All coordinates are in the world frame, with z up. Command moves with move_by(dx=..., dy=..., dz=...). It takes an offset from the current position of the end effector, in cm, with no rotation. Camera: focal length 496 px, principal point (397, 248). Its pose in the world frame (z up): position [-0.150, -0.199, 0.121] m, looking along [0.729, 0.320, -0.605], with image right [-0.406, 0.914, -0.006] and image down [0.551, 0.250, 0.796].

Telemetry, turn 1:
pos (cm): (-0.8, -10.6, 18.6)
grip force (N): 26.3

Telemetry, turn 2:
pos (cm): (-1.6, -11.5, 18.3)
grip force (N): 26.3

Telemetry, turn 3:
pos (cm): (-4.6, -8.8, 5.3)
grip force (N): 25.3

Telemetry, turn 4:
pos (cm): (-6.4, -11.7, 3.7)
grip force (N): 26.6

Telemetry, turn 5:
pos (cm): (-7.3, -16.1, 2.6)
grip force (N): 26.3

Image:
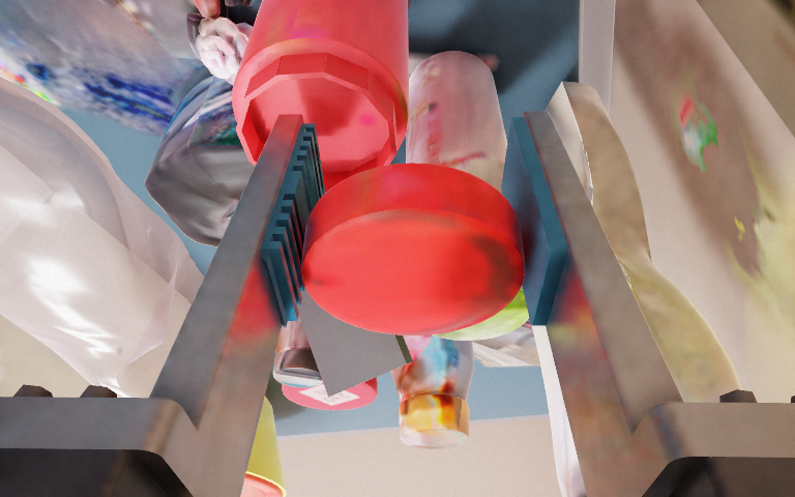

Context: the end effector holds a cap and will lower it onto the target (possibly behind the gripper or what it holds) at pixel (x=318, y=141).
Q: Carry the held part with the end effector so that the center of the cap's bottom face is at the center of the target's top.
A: move_by(dx=0.8, dy=-2.3, dz=-3.1)

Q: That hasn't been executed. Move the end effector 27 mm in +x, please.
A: move_by(dx=2.7, dy=0.0, dz=0.0)
